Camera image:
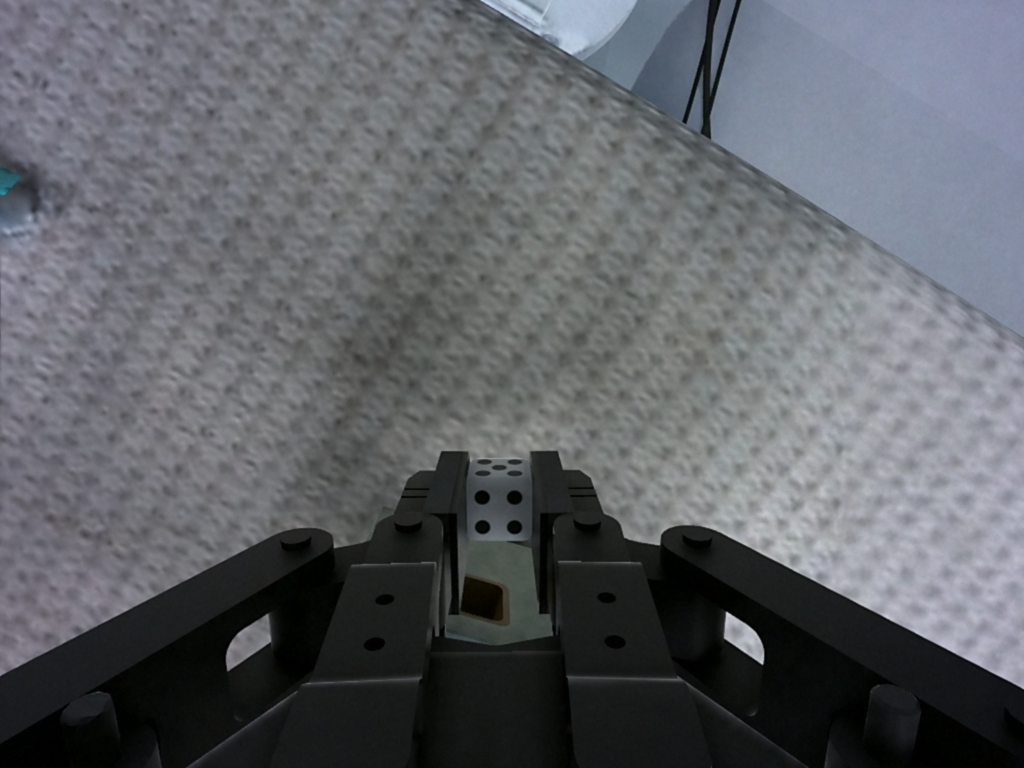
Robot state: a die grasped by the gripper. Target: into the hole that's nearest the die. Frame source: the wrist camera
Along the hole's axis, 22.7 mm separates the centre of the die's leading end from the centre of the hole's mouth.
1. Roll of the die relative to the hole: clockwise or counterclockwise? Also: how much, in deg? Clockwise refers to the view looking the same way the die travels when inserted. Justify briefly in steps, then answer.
Across its leading end, its midline runs from [468, 527] to [531, 528]
Matched to the hole, that would run from [468, 528] to [531, 527]
So it's rolled about 1° clockwise
So: 1 degree clockwise
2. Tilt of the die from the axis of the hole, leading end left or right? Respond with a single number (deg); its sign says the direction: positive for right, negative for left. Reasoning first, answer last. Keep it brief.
Leading end at [499, 528]
10 mm back along its center line: [499, 490]
If it were straight, that would be at [511, 490]
The difference has a component of 11.8 px left
At about 4.14 px/mm, that's 11.8 / 4.14 = 2.9 mm
Its tail end leans asin(2.9 / 10) = 17° that way, so its leading end points right
So: 17
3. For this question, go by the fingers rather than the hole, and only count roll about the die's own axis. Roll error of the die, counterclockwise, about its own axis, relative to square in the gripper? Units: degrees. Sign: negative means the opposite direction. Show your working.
Across its leading end, its midline runs from [468, 527] to [531, 528]
Square in the fingers, that would run from [468, 528] to [531, 527]
So it's rolled about 1° clockwise
So: -1
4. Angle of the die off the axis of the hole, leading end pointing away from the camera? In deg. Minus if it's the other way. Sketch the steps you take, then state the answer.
Leading end at [499, 528]
10 mm back along its center line: [499, 490]
If it were straight, that would be at [511, 490]
The difference has a component of 1.6 px closer to the camera
At about 1.22 px/mm, that's 1.6 / 1.22 = 1.3 mm
Its tail end leans asin(1.3 / 10) = 7° that way, so its leading end points farther from the camera
So: 7
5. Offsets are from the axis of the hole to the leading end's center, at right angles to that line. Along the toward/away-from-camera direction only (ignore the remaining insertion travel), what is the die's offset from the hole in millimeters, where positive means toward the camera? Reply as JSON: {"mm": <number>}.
{"mm": 8.0}
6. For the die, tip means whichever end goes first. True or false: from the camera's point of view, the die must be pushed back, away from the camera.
True
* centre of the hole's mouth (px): [467, 593]
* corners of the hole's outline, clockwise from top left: [434, 567], [502, 586], [503, 623], [426, 601]
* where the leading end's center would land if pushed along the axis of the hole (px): [472, 611]
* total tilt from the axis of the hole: 18 degrees
